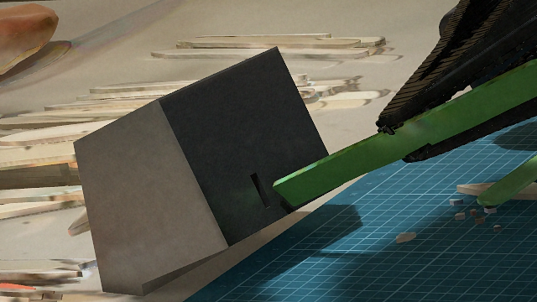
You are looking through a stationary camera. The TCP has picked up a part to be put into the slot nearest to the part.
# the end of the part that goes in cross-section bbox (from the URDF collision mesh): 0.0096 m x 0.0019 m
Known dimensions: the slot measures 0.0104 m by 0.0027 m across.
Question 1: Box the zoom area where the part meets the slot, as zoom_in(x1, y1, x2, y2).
zoom_in(200, 90, 380, 270)
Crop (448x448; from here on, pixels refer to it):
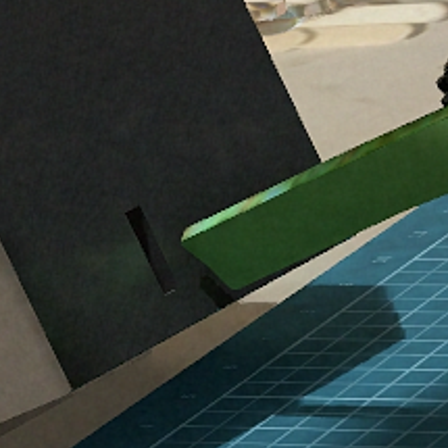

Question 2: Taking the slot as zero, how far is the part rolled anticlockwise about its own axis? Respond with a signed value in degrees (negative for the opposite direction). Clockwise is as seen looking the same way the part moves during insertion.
+32.7

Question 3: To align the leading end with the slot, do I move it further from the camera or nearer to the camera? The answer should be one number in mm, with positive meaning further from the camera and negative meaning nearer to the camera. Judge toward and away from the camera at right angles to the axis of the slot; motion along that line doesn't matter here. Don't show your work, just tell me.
-5.9

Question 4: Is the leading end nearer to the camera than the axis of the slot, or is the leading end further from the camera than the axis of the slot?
further

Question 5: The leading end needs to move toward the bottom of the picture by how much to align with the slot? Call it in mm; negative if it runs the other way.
-3.6

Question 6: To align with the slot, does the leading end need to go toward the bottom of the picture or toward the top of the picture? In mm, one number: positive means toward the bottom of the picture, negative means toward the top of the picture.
-3.6

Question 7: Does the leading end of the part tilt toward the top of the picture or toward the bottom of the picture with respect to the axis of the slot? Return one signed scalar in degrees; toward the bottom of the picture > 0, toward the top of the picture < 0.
+1.0

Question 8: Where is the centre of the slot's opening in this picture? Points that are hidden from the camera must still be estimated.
(152, 250)

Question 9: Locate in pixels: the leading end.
(207, 261)

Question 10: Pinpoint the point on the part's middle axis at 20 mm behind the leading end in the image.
(325, 206)

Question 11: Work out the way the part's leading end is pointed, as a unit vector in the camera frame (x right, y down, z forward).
[-0.65, 0.32, 0.68]

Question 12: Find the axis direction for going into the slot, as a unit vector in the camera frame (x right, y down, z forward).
[-0.67, 0.31, 0.68]

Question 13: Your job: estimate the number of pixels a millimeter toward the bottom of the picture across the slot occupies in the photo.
8.8

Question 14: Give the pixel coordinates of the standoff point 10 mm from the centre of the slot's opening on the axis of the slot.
(211, 223)

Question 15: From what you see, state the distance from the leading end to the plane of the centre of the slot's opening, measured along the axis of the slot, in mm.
1.6

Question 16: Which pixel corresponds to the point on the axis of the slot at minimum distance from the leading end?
(161, 246)

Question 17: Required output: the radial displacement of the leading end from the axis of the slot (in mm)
7.0
